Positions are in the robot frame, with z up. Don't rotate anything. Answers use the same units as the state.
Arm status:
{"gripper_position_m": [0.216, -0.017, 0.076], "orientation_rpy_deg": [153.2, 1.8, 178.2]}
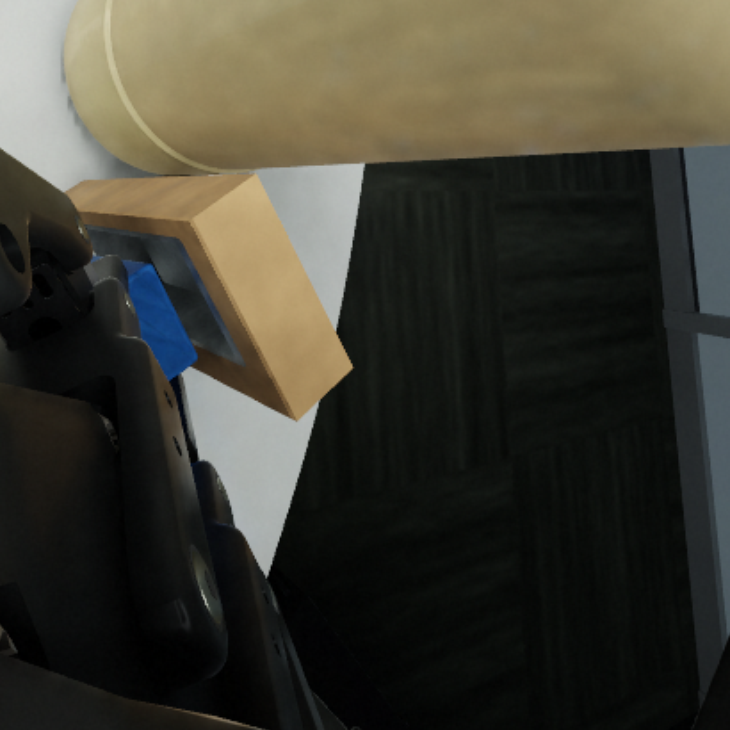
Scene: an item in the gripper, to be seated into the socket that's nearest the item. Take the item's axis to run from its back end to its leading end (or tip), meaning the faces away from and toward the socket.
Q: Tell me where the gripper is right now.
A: [0.216, -0.017, 0.076]
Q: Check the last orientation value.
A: [153.2, 1.8, 178.2]
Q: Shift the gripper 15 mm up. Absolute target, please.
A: [0.216, -0.017, 0.091]
